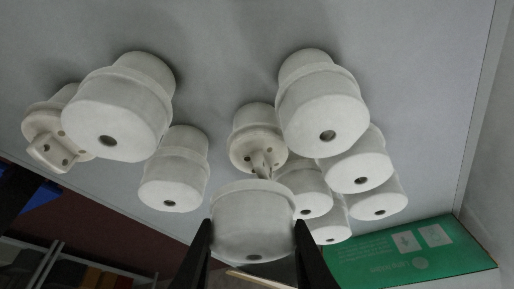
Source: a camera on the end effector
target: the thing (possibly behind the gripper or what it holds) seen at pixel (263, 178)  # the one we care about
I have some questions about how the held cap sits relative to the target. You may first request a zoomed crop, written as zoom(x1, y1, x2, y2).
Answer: zoom(180, 110, 340, 270)
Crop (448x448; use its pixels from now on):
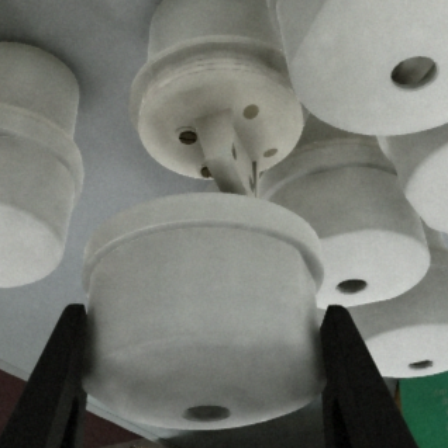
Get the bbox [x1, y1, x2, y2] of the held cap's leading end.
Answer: [84, 191, 320, 311]
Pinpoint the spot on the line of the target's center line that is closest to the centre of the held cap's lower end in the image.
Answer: (237, 260)
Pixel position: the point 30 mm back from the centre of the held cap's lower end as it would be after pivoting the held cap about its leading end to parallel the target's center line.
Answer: (205, 406)
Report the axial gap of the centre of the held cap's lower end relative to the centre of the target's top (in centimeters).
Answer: 1.83 cm
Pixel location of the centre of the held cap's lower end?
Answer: (203, 259)
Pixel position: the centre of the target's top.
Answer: (233, 191)
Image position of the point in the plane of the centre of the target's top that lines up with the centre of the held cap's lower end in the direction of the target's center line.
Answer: (202, 190)
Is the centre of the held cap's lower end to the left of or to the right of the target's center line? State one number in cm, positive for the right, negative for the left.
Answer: -0.73
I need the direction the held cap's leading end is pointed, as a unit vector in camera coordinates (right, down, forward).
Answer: [-0.03, -0.72, 0.69]
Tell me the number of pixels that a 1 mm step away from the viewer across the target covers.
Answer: 2.5
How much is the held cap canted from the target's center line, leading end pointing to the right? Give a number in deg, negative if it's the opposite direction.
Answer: 0
